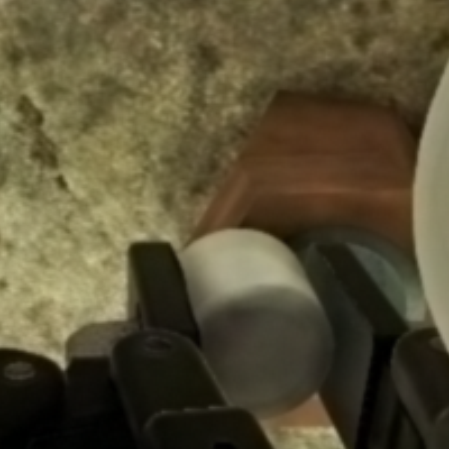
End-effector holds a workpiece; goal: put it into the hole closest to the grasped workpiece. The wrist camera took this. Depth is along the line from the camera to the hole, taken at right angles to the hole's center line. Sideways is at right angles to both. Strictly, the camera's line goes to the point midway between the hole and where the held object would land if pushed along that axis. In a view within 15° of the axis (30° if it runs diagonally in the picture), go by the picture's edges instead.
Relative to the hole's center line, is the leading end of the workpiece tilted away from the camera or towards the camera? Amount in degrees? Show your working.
If it were straight, the workpiece would be seen about 23° from end-on
It's seen about 27° from end-on
Its rear end leans 27 - 23 = 4° away from the camera, so its leading end points towards the camera
Answer: towards, 4 degrees
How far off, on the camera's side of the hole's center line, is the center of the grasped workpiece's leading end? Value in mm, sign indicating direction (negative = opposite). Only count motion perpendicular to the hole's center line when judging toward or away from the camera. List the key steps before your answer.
Leading end at (232, 295), hole at (328, 315)
Gap along the axis ≈ 9.0 mm
Pushed straight in, it lands at (226, 278)
Its miss has a component of 75.8 px towards the camera
Scale that way ≈ 4.75 px/mm
Offset = 75.8 / 4.75 = 16.0 mm
Answer: 16.0
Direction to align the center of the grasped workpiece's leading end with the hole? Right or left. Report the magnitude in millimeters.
right, 14.3 mm
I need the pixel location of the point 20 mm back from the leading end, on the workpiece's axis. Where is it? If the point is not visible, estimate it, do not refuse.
(251, 348)
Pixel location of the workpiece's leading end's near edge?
(203, 235)
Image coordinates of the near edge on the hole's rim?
(298, 250)
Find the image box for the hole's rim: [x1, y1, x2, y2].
[250, 242, 406, 383]
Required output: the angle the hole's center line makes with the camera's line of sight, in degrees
27 degrees
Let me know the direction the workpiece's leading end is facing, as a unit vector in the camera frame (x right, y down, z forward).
[0.01, -0.46, 0.89]
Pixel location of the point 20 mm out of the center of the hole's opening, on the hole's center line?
(353, 360)
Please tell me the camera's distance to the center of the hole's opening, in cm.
19.2 cm
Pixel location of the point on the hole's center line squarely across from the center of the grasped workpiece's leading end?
(338, 334)
